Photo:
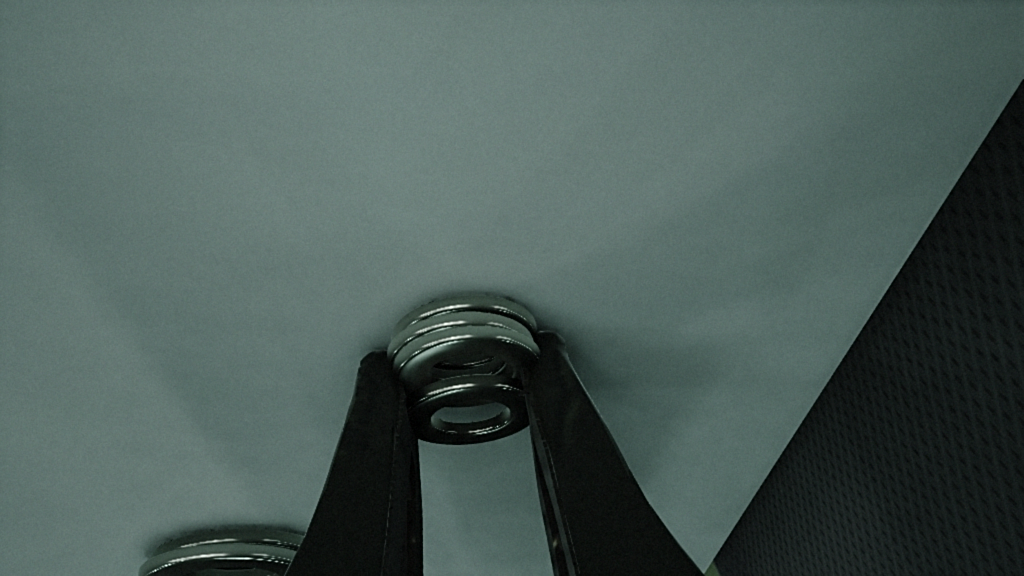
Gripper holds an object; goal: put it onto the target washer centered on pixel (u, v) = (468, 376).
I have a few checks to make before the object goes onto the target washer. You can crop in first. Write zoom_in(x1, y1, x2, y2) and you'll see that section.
zoom_in(320, 290, 570, 540)
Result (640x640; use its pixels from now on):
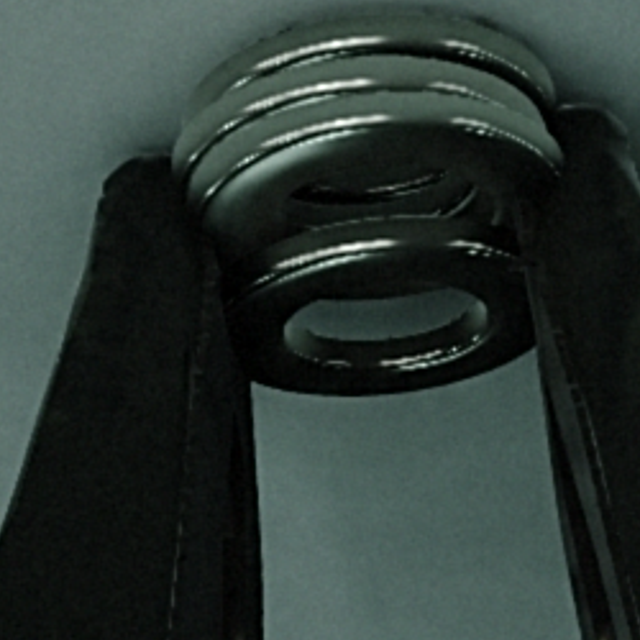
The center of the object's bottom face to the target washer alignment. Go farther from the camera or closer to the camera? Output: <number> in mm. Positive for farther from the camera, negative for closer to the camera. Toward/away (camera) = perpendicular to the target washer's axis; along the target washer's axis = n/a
-8.1
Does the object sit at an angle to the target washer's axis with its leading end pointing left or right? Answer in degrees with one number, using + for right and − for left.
0
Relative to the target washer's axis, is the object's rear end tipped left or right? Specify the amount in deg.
0°
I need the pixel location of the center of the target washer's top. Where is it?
[380, 221]
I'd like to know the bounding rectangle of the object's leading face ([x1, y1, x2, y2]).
[201, 214, 560, 368]
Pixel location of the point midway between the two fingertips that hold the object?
[371, 184]
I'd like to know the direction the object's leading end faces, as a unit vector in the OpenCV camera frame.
[-0.11, -0.84, 0.53]
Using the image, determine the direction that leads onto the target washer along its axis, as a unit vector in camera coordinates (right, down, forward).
[-0.11, -0.83, 0.55]
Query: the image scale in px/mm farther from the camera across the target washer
9.0
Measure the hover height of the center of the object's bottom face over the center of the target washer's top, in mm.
0.3
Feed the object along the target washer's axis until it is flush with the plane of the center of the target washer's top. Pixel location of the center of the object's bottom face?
[382, 290]
